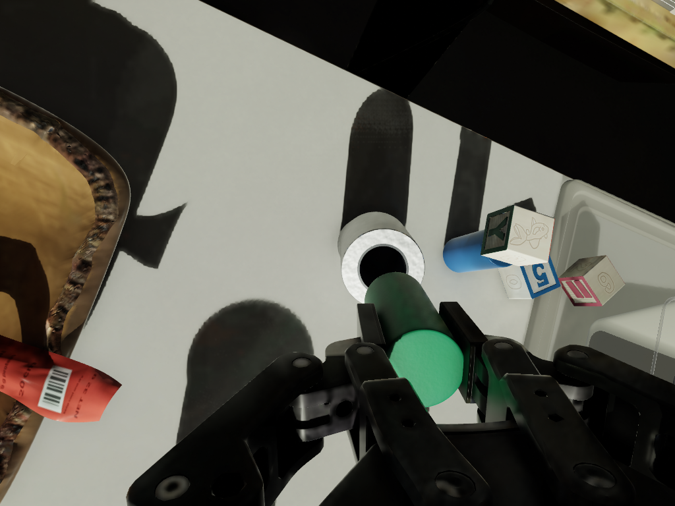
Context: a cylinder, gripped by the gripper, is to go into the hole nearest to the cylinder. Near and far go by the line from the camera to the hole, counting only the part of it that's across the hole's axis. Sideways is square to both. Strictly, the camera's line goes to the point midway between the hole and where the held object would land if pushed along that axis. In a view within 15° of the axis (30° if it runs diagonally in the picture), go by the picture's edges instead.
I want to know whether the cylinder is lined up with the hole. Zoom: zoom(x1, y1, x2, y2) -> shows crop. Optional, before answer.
zoom(280, 190, 500, 410)
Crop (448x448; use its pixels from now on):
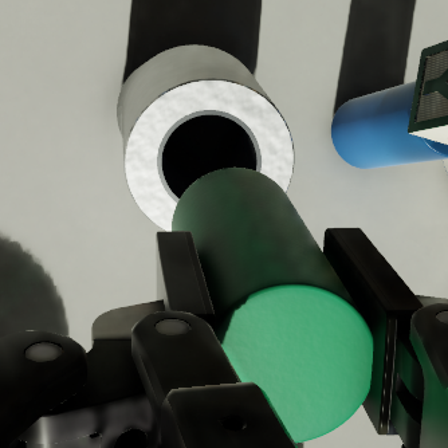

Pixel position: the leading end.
(233, 227)

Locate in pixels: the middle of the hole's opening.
(209, 162)

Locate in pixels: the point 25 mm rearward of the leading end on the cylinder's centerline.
(251, 272)

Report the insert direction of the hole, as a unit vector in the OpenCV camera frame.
[-0.01, -0.27, 0.96]

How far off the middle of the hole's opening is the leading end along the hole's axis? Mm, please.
70.4 mm

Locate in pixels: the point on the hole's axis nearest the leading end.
(242, 255)

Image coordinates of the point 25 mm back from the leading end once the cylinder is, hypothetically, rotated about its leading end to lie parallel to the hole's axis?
(249, 274)

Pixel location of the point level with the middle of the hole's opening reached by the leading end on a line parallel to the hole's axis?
(202, 140)

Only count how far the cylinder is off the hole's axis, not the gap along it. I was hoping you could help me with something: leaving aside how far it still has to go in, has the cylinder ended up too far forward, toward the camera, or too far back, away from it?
forward

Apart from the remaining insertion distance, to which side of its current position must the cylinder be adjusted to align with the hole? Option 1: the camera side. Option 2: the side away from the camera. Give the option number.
2

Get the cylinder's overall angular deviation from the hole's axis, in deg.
1°
